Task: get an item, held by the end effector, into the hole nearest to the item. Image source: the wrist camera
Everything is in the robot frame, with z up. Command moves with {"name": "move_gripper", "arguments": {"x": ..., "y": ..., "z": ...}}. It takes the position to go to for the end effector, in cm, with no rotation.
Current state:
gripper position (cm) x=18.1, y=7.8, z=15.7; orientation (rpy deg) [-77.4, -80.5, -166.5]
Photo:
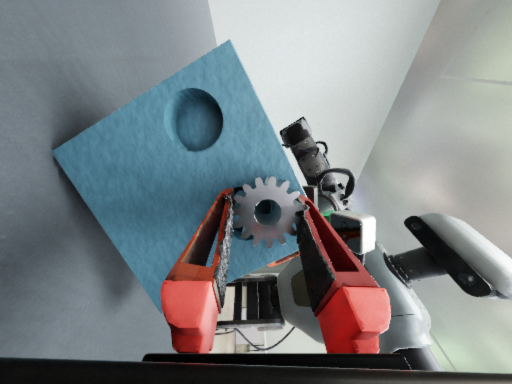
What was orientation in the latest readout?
[-77.4, -80.5, -166.5]
